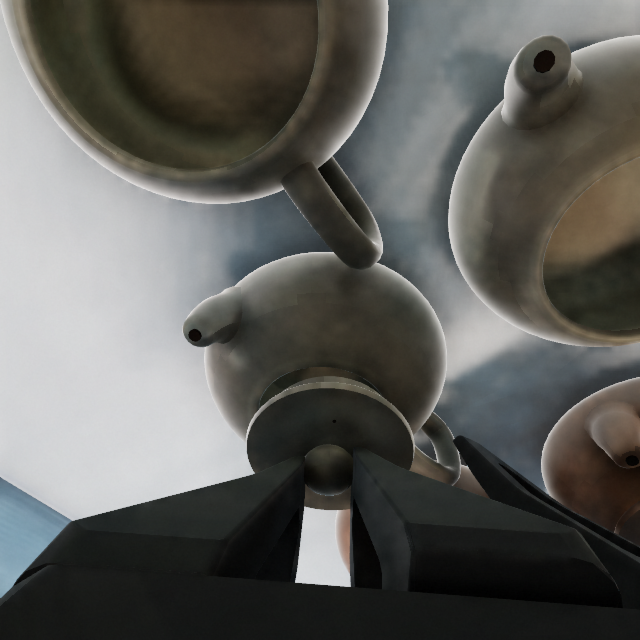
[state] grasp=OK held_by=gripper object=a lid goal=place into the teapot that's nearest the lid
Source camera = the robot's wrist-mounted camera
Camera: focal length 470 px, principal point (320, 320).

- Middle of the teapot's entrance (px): (322, 418)
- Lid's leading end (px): (330, 426)
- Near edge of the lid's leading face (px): (333, 374)
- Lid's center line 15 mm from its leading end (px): (328, 467)
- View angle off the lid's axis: 42.4°
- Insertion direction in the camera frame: [0.05, -0.57, 0.82]
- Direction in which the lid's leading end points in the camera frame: [0.05, -0.49, 0.87]
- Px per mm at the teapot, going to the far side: 2.3
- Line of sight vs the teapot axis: 46.5°
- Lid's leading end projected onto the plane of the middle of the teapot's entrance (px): (331, 405)
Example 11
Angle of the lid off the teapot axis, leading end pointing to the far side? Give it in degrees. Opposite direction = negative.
5.1
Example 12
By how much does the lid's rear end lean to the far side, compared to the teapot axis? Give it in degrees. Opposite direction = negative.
-5.1
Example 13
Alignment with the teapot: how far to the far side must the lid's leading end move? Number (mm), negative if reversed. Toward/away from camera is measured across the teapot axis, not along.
6
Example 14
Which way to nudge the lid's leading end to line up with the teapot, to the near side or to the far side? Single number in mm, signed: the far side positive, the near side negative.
6
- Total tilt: 5.1°
